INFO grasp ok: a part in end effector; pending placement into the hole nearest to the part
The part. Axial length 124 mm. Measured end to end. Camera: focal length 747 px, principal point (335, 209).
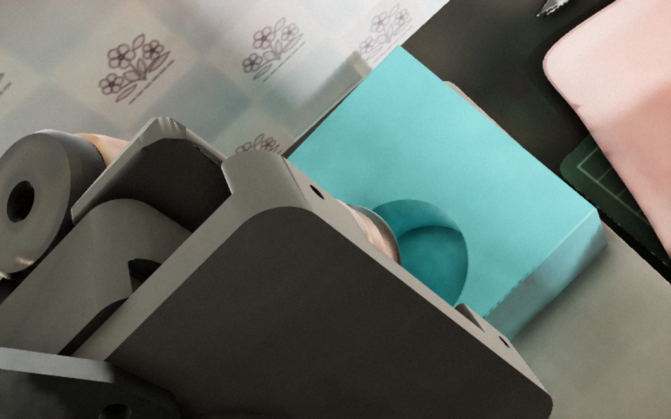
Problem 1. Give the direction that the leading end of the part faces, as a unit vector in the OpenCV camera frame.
[0.54, 0.19, 0.82]
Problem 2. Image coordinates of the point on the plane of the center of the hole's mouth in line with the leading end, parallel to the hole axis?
(350, 278)
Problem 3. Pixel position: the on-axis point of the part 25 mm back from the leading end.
(300, 264)
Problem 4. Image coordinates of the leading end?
(342, 273)
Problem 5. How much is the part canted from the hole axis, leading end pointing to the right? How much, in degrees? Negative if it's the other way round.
8.9
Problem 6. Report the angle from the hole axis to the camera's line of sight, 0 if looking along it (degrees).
23.6 degrees
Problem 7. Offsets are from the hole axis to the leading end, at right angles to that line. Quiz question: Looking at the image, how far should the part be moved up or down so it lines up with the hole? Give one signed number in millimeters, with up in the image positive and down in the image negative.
+2.2 mm
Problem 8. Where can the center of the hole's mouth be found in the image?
(397, 267)
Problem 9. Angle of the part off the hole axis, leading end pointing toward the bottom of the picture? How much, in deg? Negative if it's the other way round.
-5.1
